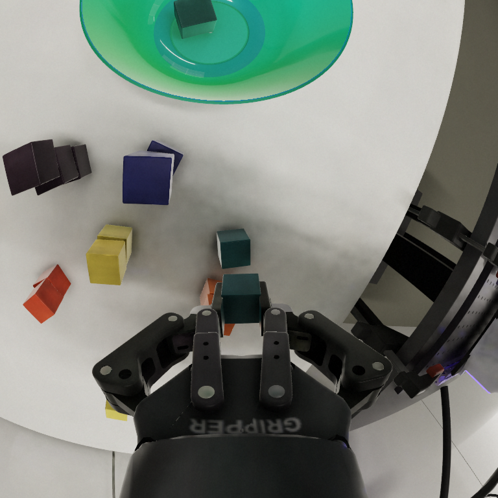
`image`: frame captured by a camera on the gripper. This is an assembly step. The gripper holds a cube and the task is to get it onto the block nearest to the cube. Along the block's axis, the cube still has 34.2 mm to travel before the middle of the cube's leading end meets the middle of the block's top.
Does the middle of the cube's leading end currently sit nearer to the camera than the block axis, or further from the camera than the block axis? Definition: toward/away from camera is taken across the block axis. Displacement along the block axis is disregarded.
further

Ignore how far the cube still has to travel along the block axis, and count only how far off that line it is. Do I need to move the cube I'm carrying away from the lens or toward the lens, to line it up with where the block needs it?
I need to move it toward the lens.

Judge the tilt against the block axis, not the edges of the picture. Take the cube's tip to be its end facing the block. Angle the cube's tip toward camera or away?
toward

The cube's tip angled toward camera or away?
away

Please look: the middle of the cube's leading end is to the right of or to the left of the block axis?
left

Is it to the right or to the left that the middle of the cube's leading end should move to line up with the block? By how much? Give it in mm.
right, 5.7 mm

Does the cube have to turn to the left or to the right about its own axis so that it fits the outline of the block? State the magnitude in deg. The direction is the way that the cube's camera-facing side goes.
right, 0.3 degrees

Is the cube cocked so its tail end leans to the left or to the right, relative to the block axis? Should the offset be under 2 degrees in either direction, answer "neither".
left

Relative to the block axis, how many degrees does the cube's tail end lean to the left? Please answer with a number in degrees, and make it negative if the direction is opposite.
11.3

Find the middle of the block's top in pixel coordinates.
x=236, y=254

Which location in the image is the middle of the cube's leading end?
x=241, y=287

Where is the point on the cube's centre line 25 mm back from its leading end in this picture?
x=241, y=309

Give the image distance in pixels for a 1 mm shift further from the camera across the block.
1.0

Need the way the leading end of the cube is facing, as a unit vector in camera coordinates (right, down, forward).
[-0.03, -0.45, 0.89]

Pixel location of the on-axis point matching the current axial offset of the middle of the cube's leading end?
x=245, y=276

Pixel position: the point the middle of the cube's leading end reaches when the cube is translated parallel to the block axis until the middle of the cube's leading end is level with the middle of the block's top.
x=232, y=264
